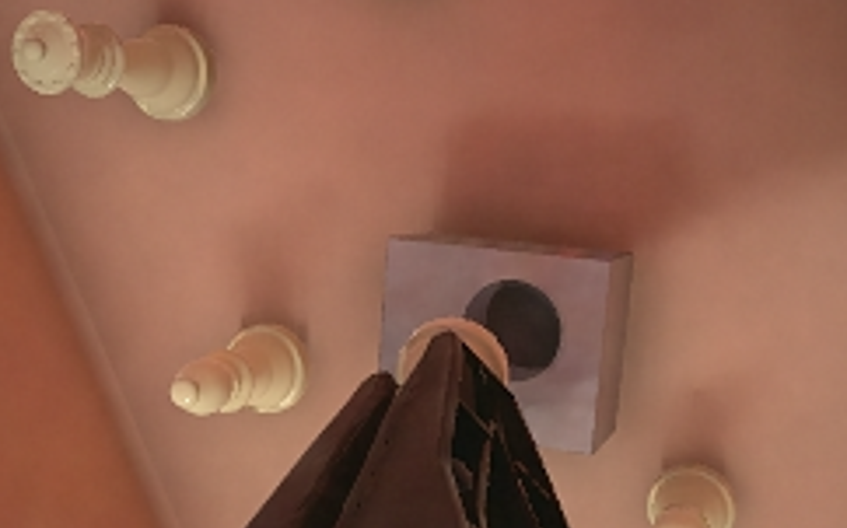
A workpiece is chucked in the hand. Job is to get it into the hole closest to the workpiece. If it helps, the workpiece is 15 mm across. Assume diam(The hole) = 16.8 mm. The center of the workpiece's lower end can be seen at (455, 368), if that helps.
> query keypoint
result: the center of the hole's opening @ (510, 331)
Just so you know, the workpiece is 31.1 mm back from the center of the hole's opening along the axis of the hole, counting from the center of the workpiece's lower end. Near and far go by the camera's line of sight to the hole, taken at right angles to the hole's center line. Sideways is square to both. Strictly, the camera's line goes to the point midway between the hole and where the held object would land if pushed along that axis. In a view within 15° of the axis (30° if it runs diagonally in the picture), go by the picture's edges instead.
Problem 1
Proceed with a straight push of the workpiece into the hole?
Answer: No. Tilt the workpiece's back end 13° up in the image, pivoting on its leading end. Move the workpiece 2 mm up in the image. Then guide it straight in.
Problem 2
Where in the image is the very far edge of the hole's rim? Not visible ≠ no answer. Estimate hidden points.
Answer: (466, 351)
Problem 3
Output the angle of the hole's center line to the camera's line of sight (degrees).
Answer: 17
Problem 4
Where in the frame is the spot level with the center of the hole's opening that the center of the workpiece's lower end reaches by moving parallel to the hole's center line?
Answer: (514, 340)
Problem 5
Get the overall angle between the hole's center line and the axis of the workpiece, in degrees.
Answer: 13
